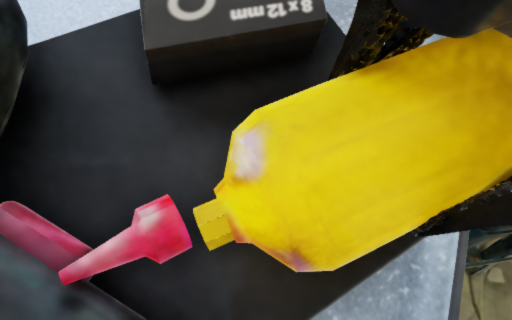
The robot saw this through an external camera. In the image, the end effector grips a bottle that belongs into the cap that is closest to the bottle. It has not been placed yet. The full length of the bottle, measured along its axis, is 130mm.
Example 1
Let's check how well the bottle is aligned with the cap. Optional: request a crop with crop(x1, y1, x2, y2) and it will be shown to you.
crop(110, 110, 320, 320)
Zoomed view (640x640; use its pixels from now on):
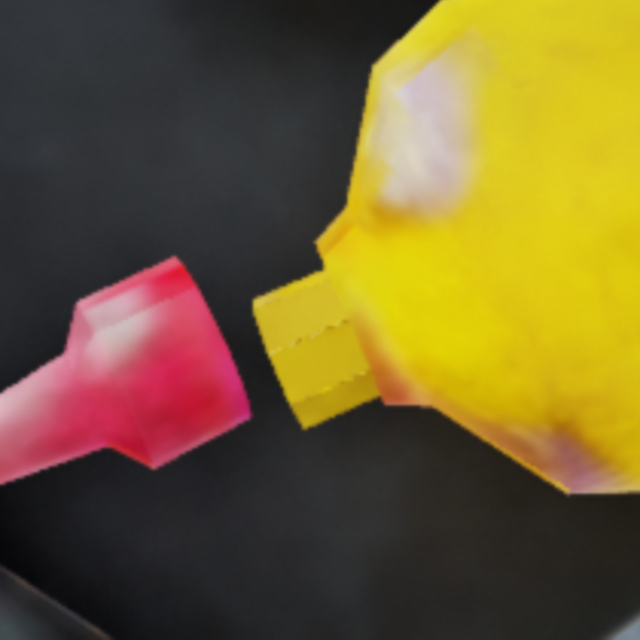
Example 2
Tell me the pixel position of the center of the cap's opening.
[209, 338]
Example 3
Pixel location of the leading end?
[278, 363]
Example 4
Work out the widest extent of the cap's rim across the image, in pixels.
152
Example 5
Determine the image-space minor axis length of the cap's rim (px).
19
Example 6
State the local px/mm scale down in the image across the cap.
9.0
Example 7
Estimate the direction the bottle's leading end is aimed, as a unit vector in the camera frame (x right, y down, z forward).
[-0.91, 0.38, -0.13]
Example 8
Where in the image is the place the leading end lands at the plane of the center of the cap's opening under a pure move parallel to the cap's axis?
[233, 385]
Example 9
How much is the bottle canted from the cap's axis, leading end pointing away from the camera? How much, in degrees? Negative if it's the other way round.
14
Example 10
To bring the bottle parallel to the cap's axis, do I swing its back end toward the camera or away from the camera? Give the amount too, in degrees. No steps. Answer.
14° away
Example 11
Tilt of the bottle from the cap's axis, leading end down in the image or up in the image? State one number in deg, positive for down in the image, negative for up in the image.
-2
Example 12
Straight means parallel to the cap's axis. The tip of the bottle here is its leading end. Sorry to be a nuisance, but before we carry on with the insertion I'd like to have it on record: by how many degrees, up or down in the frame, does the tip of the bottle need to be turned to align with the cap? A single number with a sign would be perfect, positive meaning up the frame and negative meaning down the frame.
-2°
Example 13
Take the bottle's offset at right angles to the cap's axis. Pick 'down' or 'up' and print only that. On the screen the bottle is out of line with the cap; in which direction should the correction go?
up
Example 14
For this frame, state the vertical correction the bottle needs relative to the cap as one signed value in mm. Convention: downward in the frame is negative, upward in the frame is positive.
+5.7 mm
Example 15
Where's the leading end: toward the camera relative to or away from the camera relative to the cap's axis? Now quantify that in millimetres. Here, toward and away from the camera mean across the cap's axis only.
Unclear from this view: probably between 6.0 mm toward and 6.0 mm away. I'd look again from closer, or from another side.
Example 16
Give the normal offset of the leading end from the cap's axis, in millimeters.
6.2
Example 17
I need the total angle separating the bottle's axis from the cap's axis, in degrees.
14
